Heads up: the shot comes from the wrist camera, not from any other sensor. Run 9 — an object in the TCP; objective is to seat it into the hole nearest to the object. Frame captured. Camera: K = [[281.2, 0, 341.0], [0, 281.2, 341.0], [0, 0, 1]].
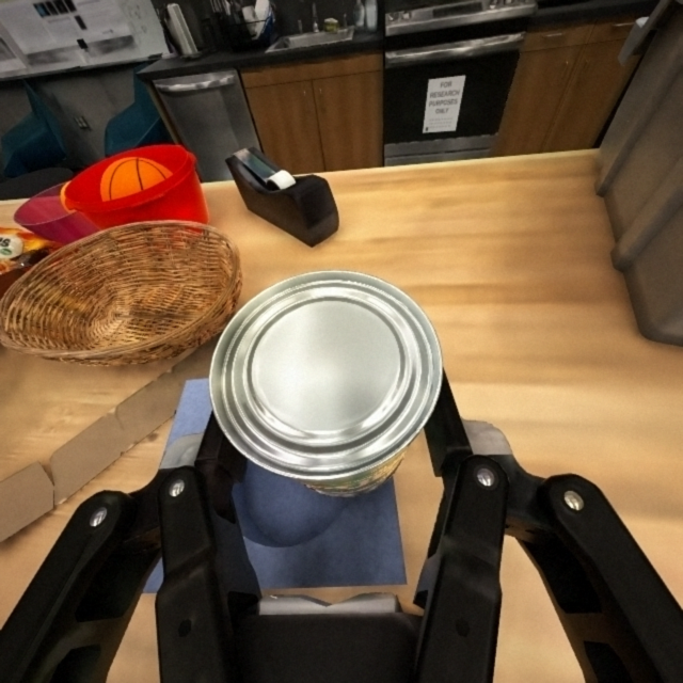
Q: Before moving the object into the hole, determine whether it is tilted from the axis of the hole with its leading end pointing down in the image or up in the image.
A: up

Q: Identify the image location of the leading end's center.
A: [343, 423]

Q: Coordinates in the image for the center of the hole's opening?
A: [287, 459]

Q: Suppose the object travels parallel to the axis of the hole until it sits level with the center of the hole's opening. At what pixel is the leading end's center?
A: [344, 427]

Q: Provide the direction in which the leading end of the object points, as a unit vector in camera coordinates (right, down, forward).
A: [0.08, 0.52, 0.85]

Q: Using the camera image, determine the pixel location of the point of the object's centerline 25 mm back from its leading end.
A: [338, 408]

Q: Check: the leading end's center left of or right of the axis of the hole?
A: right

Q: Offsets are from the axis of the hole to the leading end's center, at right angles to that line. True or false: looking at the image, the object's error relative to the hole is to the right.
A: True

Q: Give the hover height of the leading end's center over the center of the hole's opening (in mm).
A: 5.6

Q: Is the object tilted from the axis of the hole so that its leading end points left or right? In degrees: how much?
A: 2.3 degrees left

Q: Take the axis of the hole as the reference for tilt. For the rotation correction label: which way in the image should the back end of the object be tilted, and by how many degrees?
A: Left, 2.3°

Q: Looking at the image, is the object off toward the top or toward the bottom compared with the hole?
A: It's off toward the top of the image.

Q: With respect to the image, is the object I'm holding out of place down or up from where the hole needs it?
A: up

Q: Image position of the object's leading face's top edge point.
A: [342, 365]
